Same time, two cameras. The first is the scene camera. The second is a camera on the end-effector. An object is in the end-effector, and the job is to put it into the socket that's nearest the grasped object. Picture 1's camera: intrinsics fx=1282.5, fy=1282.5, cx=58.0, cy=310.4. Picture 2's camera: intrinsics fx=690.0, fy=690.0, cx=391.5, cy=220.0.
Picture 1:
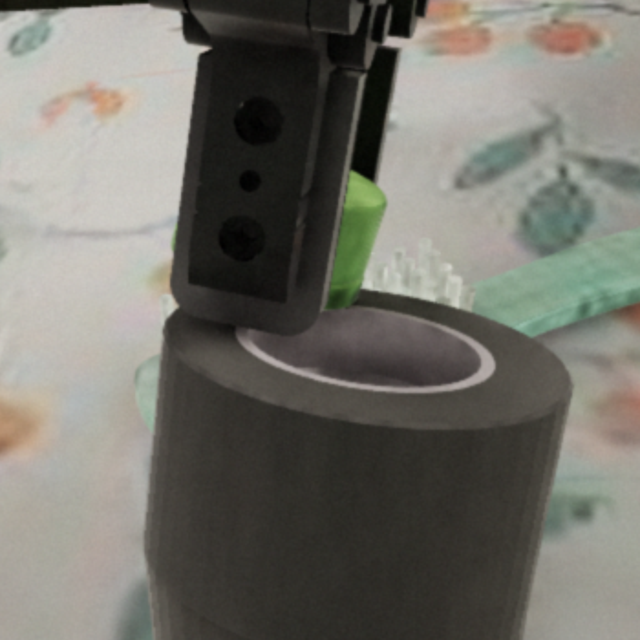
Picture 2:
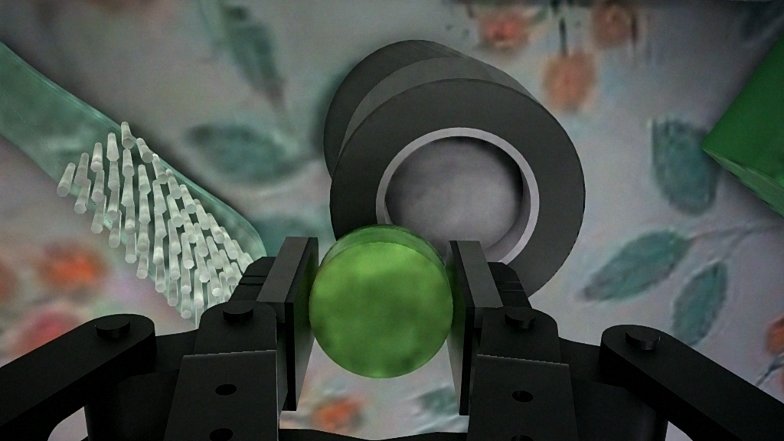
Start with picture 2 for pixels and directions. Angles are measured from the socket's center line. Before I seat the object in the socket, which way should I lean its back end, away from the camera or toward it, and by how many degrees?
Away from the camera, by 10 degrees.
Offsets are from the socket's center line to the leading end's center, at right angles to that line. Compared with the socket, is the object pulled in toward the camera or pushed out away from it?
Pushed out
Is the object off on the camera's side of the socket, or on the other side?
the other side
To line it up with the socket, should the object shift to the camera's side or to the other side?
the camera's side
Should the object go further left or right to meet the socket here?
right
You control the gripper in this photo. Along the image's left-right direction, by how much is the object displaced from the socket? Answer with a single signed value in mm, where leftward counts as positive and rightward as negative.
+18.2 mm
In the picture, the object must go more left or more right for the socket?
More right
